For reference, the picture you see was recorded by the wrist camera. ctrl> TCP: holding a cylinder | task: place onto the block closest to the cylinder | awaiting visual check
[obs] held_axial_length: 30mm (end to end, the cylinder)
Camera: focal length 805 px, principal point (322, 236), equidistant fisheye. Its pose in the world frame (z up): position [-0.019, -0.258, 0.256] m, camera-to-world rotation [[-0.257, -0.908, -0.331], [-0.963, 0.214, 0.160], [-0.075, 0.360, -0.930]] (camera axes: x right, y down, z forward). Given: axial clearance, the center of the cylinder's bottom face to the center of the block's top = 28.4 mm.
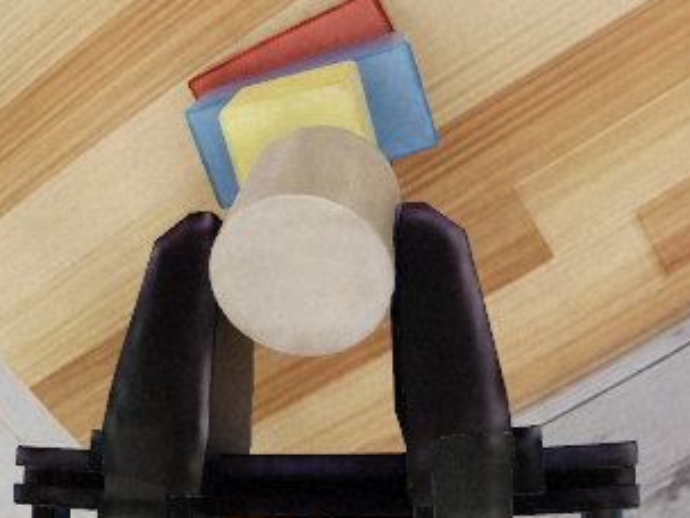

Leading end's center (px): (323, 197)
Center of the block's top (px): (299, 159)
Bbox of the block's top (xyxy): [215, 79, 383, 234]
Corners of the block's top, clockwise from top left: (215, 114), (350, 79), (383, 204), (252, 234)
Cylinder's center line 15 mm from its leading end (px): (312, 235)
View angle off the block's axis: 17 deg
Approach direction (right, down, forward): [0.07, -0.36, 0.93]
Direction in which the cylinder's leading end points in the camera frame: [0.12, -0.46, 0.88]
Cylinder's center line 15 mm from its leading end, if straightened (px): (316, 226)
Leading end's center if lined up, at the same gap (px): (284, 201)
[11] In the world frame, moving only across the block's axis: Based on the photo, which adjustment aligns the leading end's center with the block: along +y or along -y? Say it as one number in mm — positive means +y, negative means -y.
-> 7
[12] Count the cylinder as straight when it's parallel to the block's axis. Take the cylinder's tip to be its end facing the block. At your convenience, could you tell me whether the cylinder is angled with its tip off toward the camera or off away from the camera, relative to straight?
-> Toward
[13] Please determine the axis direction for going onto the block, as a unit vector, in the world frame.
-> [0.00, 0.00, -1.00]
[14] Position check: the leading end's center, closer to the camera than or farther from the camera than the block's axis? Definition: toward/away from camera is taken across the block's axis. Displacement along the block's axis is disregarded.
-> Closer
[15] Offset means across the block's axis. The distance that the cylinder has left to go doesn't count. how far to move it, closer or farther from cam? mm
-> farther, 3 mm
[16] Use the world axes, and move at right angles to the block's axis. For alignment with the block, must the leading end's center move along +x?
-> Yes
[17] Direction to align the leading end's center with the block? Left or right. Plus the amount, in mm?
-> 7 mm left
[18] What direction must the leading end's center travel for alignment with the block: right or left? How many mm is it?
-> 7 mm left
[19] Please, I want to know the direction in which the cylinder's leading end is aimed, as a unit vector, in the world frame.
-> [0.10, -0.07, -0.99]
